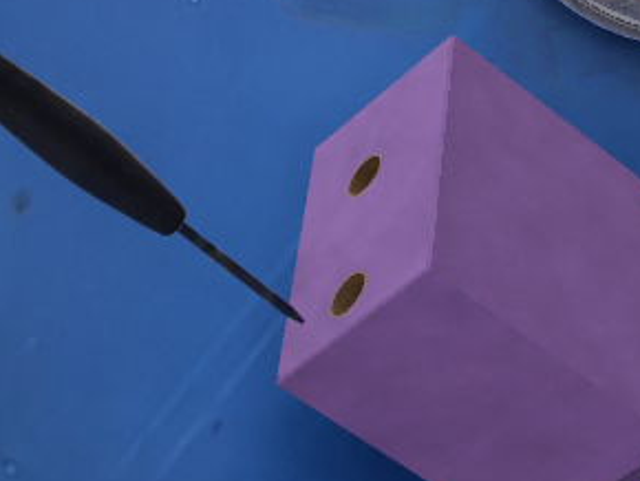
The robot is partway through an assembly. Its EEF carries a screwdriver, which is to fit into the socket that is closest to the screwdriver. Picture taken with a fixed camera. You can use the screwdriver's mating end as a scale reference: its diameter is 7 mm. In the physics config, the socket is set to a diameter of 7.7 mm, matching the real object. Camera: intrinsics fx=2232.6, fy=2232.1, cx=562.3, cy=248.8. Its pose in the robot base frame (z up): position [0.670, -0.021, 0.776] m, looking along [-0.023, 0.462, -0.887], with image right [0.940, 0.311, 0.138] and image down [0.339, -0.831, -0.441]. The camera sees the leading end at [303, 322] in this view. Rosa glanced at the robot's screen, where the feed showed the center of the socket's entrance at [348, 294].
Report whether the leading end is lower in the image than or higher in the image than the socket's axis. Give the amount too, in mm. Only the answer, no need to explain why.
Lower, 7 mm
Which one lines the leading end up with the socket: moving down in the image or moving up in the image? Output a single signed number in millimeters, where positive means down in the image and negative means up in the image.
-7
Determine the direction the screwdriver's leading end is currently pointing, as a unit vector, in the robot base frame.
[0.84, -0.08, -0.54]
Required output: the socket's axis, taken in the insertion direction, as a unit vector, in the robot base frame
[0.84, 0.00, -0.54]
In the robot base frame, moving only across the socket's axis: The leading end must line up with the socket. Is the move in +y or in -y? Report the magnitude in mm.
+y, 7 mm
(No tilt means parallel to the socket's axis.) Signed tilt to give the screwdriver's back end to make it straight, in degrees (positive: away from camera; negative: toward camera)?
-2.3°
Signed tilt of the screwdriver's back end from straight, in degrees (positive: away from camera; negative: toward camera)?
+2.3°
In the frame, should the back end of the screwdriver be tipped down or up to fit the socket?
down
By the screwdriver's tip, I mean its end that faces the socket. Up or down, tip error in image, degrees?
Down 4.0°
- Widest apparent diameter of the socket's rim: 50 px
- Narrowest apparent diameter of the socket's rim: 20 px
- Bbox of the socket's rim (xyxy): [331, 273, 364, 315]
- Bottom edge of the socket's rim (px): [333, 315]
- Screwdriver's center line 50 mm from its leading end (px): [42, 120]
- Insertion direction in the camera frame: [0.72, 0.52, 0.46]
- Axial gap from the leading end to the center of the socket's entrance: 4 mm
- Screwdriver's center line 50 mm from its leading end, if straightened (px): [30, 141]
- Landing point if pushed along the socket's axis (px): [323, 335]
